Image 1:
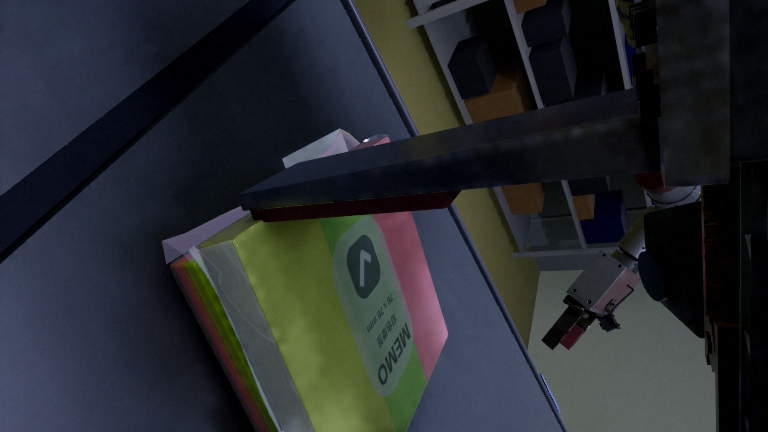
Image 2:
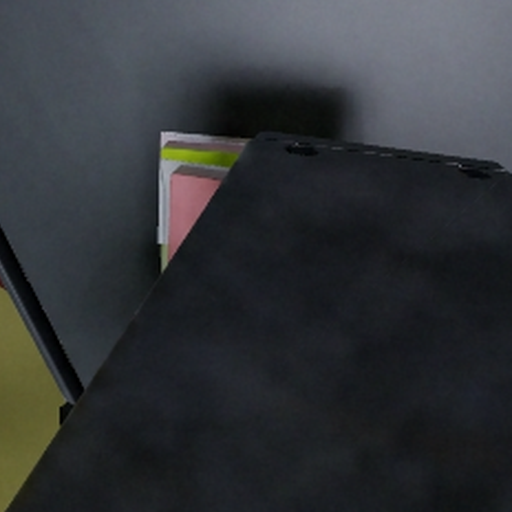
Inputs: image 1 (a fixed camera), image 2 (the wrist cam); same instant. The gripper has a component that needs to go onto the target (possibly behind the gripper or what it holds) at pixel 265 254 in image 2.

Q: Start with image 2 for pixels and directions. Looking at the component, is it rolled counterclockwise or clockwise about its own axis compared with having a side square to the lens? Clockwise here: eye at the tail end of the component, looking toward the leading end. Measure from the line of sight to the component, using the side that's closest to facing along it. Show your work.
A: Across its leading end, its midline runs from [159, 257] to [401, 291]
Square to the camera, that would run from [160, 242] to [396, 305]
So it's rolled about 8° counterclockwise
Answer: Counterclockwise

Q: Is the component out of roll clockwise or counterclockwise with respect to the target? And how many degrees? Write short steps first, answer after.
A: Across its leading end, its midline runs from [159, 257] to [401, 291]
Matched to the target, that would run from [159, 260] to [401, 288]
So it's rolled about 2° clockwise
Answer: Clockwise, 2°

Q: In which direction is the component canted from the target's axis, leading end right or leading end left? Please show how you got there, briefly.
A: Leading end at [280, 274]
10 mm back along its center line: [276, 288]
If it were straight, that would be at [279, 289]
The difference has a component of 3.0 px left
At about 2.86 px/mm, that's 3.0 / 2.86 = 1.0 mm
Its tail end leans asin(1.0 / 10) = 6° that way, so its leading end points right
Answer: Right

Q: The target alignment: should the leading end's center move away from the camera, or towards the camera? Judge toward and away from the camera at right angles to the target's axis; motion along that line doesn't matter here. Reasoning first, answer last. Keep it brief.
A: Image 2: leading end at [280, 274], target at [265, 254]
Image 1: leading end at [347, 306], target at [345, 306]
Let g be the gap along the axis, d the offset away from image 2's camera, and s the offset to the right in image 2
s ≈ 5.9 mm
In image 2 it looks 6.5 mm out along the axis: 0.49 g + 0.87 d - 0.02 s = 6.5
In image 1 it looks 0.7 mm out along the axis: 0.78 g - 0.35 d - 0.52 s = 0.7
Solving: g = 6.6 mm, d = 3.9 mm
Answer: Towards
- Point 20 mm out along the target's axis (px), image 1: [400, 307]
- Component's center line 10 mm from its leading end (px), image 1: [377, 305]
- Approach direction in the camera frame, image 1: [-0.83, 0.10, 0.55]
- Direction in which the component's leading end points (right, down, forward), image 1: [-0.88, 0.13, 0.46]
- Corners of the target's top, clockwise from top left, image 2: [157, 145], [383, 164], [357, 346], [159, 336]
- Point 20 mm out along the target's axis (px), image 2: [262, 283]
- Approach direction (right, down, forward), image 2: [-0.05, -0.37, 0.93]
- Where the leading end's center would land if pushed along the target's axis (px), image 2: [280, 265]
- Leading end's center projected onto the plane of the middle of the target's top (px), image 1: [330, 306]
